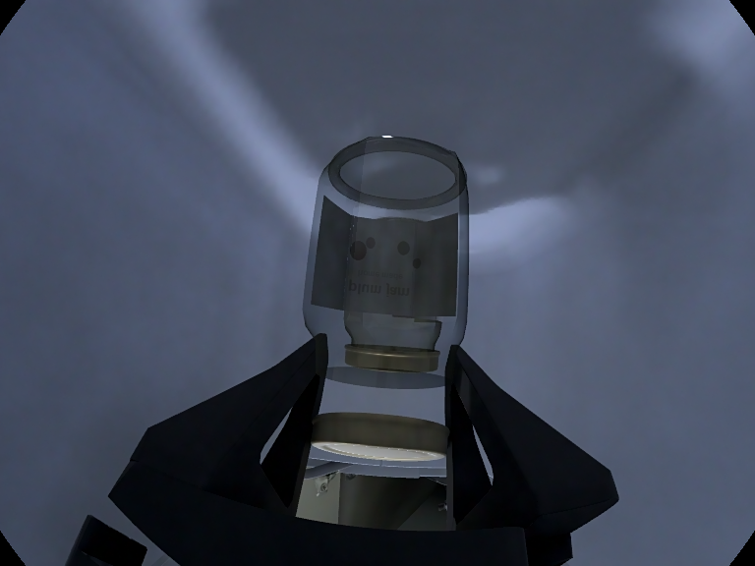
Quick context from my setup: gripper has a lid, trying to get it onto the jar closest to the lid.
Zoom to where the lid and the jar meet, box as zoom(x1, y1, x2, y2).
zoom(280, 276, 570, 566)
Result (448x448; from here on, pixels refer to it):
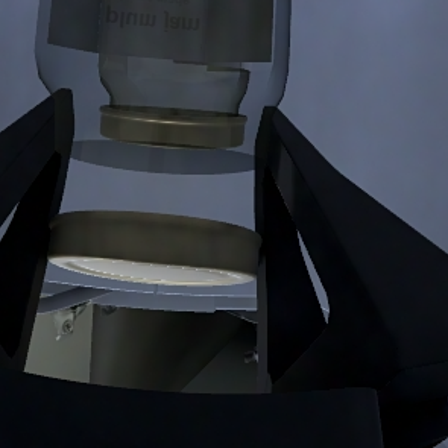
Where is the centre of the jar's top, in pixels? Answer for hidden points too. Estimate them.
[160, 154]
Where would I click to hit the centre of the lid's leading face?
[155, 235]
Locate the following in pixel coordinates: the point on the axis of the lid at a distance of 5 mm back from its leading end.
[153, 256]
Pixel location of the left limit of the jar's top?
[55, 144]
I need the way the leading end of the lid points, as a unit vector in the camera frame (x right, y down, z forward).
[0.09, -0.79, 0.60]
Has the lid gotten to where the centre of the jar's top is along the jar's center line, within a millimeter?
No
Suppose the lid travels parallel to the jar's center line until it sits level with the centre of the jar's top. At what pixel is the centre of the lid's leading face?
[162, 145]
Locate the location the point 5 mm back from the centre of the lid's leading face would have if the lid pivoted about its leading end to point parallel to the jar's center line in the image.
[153, 255]
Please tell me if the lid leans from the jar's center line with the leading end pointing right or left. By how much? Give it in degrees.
Right, 1°
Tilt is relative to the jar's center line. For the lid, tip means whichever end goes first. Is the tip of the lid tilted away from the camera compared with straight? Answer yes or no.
yes
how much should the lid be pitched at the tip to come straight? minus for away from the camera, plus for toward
+28°
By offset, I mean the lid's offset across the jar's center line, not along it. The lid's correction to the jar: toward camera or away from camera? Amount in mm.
Toward camera, 14.0 mm.
